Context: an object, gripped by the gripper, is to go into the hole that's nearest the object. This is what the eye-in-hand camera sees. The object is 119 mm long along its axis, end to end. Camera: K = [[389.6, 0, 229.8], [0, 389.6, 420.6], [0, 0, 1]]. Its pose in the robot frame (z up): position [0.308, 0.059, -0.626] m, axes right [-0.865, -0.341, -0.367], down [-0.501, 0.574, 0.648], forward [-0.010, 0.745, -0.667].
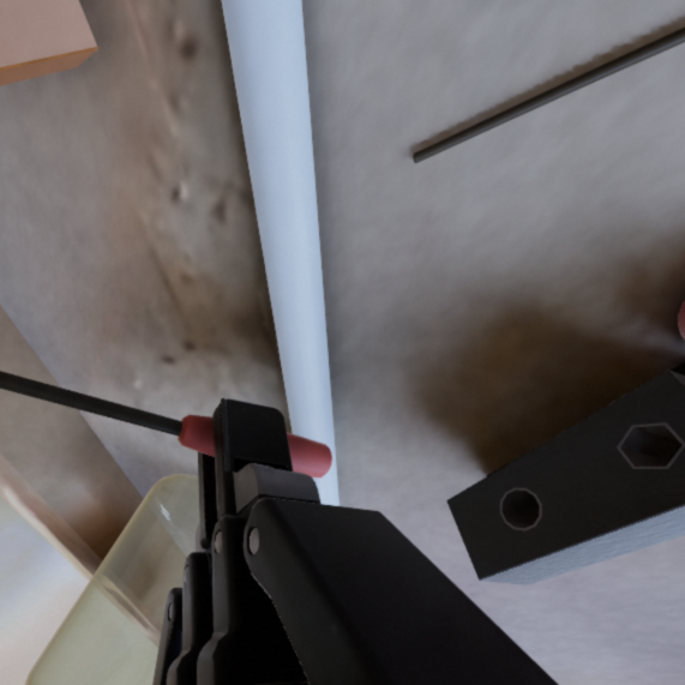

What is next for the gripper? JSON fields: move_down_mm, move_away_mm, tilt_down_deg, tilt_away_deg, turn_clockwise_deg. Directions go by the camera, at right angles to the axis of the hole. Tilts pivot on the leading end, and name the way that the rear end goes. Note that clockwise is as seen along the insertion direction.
{"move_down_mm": 4.3, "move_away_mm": 16.9, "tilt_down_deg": 3, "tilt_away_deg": -1, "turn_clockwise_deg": 0}
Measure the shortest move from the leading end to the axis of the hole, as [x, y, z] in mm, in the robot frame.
[2.4, 16.3, -5.4]
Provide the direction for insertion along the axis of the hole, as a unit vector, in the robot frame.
[-0.91, 0.00, -0.41]
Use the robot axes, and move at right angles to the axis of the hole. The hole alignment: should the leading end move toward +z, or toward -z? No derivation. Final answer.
-z
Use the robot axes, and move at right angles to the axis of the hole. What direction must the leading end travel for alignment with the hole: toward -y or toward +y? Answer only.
+y
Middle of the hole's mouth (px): (519, 508)
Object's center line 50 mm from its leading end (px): (185, 427)
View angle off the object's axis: 60°
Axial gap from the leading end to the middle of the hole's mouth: 115 mm
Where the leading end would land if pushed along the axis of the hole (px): (560, 506)
